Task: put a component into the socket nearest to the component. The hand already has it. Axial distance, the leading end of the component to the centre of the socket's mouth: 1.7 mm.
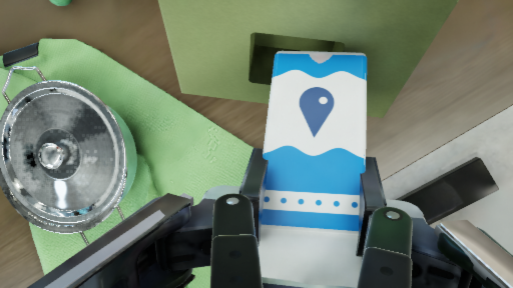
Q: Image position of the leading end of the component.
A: [319, 73]
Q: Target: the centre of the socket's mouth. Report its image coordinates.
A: [292, 64]
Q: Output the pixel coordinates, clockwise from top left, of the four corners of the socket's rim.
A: [249, 31], [346, 42], [328, 92], [248, 82]
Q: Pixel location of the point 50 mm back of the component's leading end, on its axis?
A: [312, 175]
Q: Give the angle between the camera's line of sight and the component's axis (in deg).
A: 57 degrees
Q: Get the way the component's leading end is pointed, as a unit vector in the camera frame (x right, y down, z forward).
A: [0.11, -0.91, 0.39]
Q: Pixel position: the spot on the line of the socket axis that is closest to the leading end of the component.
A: [292, 67]
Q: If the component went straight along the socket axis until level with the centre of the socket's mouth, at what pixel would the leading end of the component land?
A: [319, 70]
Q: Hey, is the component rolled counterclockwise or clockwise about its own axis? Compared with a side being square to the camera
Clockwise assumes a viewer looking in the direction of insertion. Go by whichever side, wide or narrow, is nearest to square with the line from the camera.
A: Counterclockwise
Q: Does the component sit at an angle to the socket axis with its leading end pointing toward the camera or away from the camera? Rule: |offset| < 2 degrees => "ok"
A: ok
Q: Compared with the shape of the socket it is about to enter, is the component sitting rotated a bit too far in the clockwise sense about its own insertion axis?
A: No
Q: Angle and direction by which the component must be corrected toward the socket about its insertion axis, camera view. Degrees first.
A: 10° clockwise
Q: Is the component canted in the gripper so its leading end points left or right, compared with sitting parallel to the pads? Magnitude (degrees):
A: 0 degrees
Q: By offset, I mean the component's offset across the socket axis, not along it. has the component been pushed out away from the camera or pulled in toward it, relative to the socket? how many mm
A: pushed out away from the camera, 3 mm
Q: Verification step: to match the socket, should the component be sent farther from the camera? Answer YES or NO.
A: NO
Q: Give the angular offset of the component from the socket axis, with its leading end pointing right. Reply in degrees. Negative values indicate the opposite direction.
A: -1
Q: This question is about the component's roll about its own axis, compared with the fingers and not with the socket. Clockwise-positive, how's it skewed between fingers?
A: -4°
